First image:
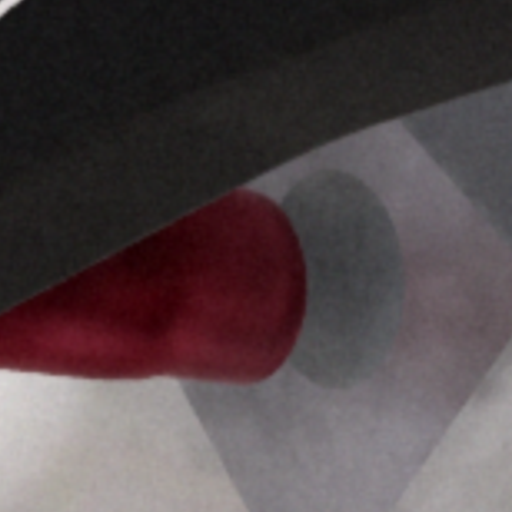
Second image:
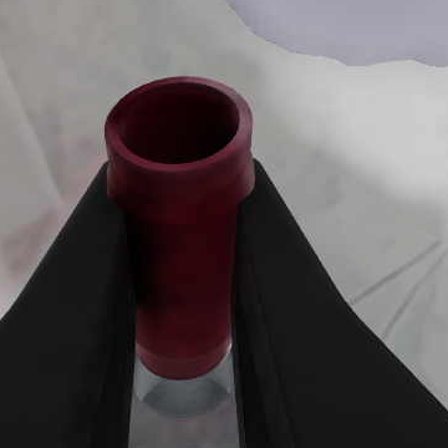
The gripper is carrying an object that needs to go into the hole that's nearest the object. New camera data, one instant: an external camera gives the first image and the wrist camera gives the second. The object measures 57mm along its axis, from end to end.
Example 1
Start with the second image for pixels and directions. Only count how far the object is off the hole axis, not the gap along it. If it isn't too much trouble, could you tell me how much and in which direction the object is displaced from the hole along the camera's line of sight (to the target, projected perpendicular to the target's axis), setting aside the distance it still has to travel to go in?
2 mm away from the camera
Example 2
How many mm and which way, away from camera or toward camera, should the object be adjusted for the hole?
2 mm toward the camera.
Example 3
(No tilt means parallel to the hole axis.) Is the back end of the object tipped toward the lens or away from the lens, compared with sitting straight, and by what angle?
Toward the lens, 4°
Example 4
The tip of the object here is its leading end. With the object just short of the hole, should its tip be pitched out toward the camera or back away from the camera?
Out toward the camera
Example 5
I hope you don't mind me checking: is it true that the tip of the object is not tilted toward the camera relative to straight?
Yes
